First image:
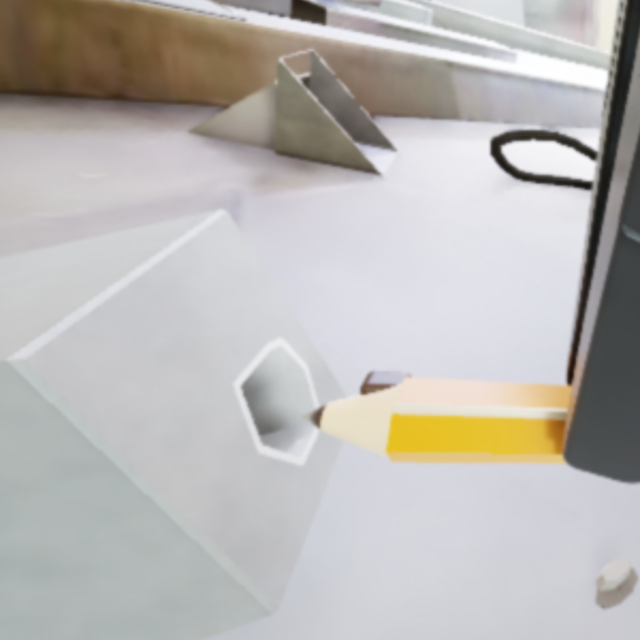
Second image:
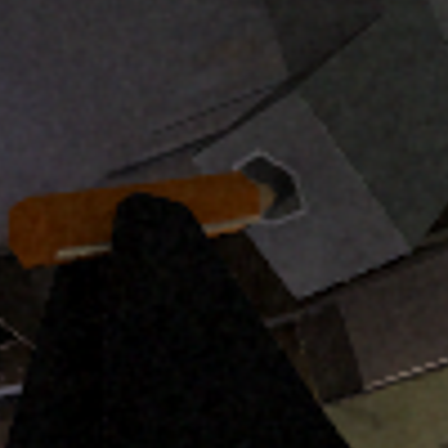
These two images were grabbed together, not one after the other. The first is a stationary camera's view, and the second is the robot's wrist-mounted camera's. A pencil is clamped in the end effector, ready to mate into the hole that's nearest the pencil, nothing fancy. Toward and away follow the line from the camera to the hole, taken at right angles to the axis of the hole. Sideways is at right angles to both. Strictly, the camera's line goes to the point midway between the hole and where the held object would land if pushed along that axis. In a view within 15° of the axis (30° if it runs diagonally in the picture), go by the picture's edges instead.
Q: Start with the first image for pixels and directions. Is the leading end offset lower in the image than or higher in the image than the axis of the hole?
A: Lower
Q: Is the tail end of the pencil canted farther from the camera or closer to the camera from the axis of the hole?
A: Farther
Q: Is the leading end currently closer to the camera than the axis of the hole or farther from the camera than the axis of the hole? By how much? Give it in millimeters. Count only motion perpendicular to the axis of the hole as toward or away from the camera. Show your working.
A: The first image: leading end at [301, 416], hole at [283, 401]
The second image: leading end at [277, 193], hole at [268, 190]
Let g be the gap along the axis, d the offset away from the first image's camera, and s the offset downward in the first image
s ≈ 2.3 mm
In the first image it looks 1.1 mm out along the axis: 0.87 g + 0.49 d - 0.01 s = 1.1
In the second image it looks 1.5 mm across the axis (down is positive): -0.69 d - 0.72 s = 1.5
Solving: g = 3.9 mm, d = -4.6 mm
=> Closer, 4.6 mm
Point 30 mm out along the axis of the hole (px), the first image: [531, 329]
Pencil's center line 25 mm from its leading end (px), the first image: [529, 423]
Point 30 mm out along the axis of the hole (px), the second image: [169, 282]
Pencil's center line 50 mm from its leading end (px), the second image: [38, 231]
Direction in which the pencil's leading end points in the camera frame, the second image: [0.70, 0.03, 0.72]
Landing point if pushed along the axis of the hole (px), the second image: [289, 182]
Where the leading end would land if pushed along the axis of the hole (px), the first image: [263, 427]
